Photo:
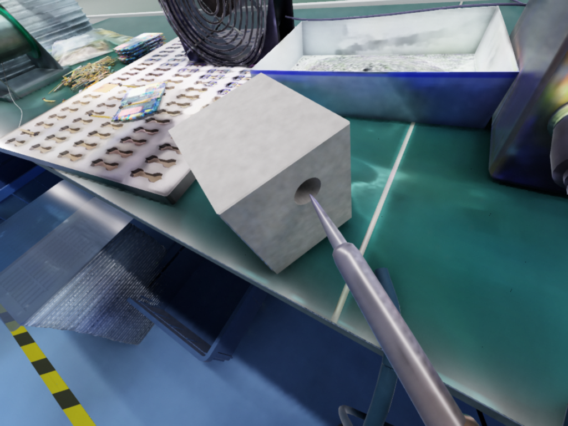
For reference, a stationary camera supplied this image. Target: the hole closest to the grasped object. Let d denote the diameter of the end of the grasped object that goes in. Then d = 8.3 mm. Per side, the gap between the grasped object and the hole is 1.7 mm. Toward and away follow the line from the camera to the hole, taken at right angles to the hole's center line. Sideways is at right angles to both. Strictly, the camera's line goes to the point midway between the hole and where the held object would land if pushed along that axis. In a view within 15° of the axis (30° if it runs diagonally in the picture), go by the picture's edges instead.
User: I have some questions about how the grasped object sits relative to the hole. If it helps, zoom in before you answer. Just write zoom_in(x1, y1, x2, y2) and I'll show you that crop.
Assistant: zoom_in(270, 150, 380, 260)
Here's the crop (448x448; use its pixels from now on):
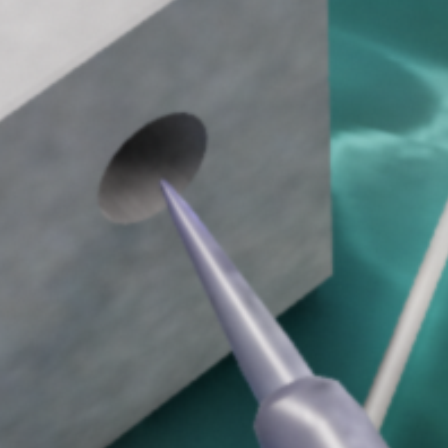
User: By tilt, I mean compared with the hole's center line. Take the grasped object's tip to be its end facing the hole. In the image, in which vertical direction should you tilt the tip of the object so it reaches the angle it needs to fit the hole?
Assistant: Down
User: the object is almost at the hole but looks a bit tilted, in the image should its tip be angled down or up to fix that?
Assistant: its tip should be angled down.
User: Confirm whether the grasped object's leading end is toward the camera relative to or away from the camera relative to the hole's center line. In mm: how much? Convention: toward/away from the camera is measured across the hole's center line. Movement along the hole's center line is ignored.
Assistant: 0 mm
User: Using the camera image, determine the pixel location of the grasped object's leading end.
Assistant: [161, 181]
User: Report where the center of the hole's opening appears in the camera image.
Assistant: [153, 170]
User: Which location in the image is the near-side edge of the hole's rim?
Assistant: [124, 142]
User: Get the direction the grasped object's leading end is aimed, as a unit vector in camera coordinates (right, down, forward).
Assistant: [-0.40, -0.80, 0.44]
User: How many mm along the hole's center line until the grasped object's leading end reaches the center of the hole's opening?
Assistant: 1 mm
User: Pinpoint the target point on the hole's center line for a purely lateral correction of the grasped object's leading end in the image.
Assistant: [163, 179]
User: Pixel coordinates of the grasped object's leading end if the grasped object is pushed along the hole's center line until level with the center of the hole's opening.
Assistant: [152, 172]
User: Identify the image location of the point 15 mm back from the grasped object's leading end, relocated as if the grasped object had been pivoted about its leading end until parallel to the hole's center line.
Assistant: [280, 293]
